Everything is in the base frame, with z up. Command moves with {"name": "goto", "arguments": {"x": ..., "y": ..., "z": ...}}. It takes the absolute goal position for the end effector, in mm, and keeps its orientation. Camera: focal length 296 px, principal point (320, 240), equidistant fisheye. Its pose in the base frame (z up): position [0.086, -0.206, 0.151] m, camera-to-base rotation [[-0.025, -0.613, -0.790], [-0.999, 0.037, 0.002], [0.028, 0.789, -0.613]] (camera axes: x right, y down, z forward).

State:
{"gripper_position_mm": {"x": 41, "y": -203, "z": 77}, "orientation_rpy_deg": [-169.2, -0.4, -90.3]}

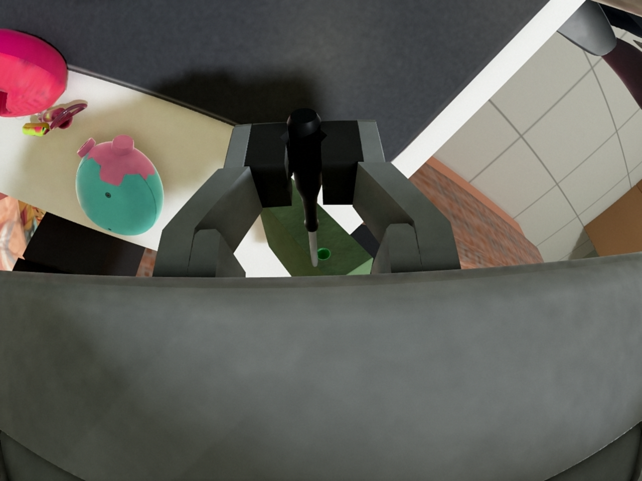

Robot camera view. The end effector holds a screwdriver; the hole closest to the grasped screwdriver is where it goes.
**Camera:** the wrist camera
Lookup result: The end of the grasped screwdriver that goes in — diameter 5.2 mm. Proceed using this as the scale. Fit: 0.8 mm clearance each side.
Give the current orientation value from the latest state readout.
[-169.2, -0.4, -90.3]
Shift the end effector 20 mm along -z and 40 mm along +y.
{"name": "goto", "arguments": {"x": 41, "y": -163, "z": 57}}
